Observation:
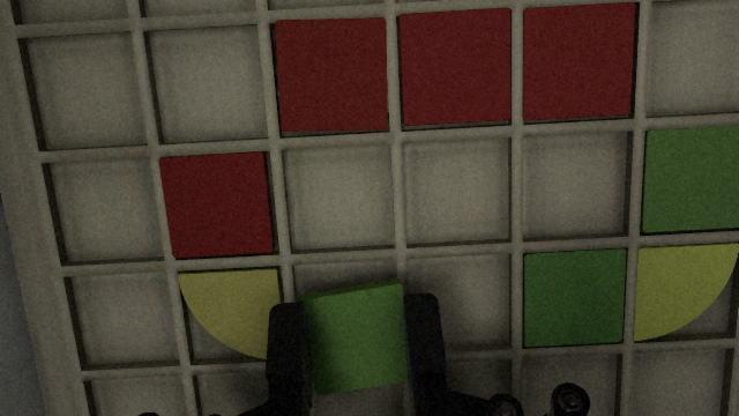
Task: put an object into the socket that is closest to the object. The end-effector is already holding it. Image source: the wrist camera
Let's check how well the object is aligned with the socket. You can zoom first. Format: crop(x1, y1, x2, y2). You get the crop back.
crop(210, 186, 440, 416)
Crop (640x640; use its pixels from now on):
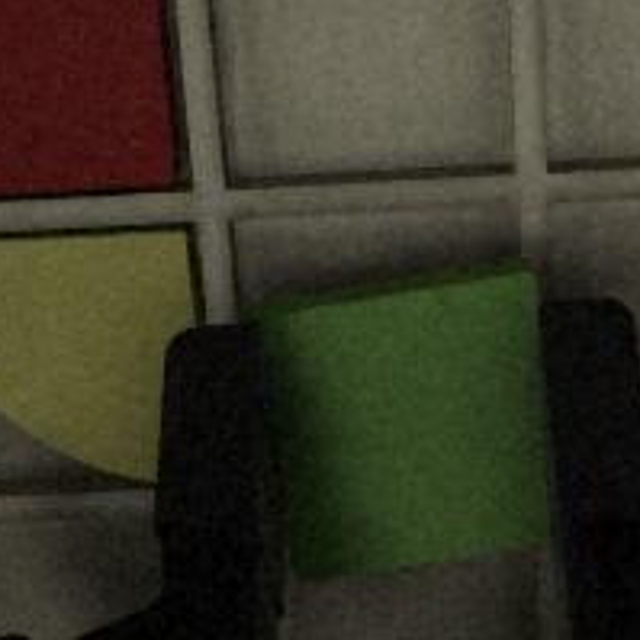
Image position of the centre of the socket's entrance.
(382, 347)
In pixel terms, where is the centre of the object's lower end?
(412, 413)
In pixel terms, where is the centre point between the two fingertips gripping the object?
(406, 389)
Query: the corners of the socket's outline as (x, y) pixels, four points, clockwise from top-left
(226, 219), (519, 203), (532, 471), (250, 485)
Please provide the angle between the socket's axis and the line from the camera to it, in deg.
24
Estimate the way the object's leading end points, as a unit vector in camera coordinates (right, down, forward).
[-0.01, -0.24, 0.97]
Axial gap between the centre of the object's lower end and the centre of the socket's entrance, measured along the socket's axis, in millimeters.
7.4 mm
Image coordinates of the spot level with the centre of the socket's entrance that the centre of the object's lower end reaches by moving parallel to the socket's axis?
(413, 378)
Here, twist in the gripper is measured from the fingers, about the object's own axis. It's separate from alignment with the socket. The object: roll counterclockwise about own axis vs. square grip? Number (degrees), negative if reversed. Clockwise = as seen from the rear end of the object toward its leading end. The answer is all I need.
6
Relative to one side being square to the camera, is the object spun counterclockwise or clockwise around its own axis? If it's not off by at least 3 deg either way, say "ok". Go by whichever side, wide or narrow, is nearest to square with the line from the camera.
counterclockwise
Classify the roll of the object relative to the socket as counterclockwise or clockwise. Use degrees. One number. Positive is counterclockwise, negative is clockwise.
7
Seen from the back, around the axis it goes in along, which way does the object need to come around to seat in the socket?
Clockwise
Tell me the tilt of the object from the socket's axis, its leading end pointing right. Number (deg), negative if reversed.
-1
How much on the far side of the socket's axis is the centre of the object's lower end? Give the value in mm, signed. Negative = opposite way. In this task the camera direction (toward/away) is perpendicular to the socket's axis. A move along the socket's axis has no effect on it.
2.9
